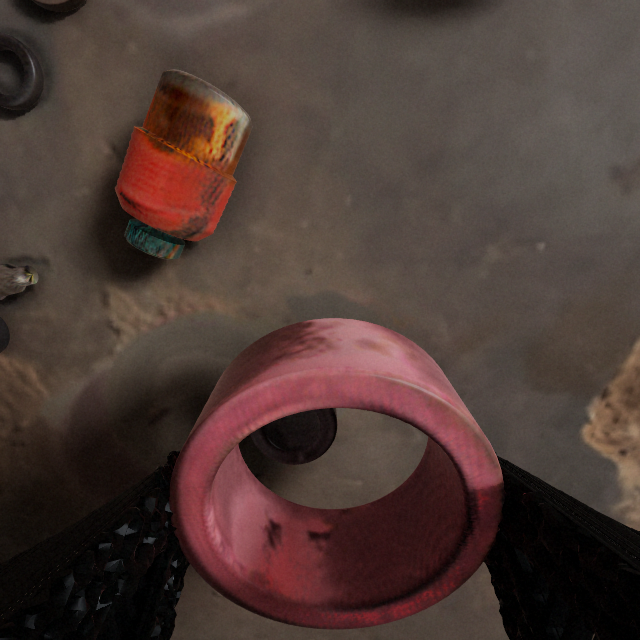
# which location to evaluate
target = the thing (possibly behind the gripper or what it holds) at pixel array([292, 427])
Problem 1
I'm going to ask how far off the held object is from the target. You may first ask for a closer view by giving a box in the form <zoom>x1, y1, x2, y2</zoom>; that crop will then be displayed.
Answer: <zoom>130, 250, 520, 640</zoom>
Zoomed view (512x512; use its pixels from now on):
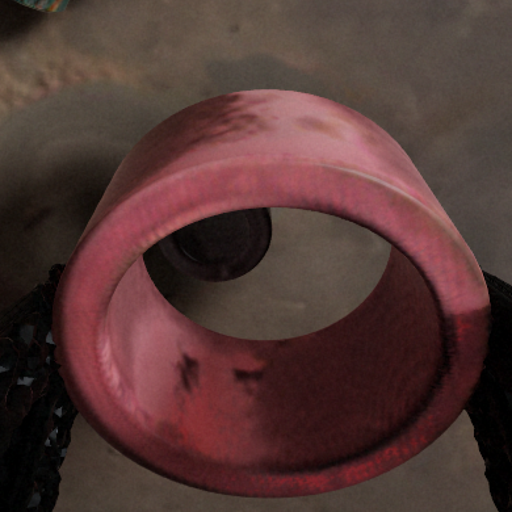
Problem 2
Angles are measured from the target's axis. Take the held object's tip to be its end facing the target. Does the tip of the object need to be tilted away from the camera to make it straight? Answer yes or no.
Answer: yes
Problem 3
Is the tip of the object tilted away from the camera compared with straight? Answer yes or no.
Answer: no
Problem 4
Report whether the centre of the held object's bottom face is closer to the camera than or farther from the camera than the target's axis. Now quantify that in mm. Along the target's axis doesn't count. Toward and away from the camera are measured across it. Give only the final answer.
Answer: 4.2 mm closer
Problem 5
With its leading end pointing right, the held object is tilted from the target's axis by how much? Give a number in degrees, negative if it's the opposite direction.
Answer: 0
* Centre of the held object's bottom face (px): [265, 241]
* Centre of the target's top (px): [213, 232]
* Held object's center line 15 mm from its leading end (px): [268, 291]
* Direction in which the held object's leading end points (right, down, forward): [0.00, -0.33, 0.94]
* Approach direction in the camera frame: [0.01, -0.25, 0.97]
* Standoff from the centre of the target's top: 9.4 mm
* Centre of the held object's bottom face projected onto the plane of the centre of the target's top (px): [264, 219]
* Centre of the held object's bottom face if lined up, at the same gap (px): [210, 255]
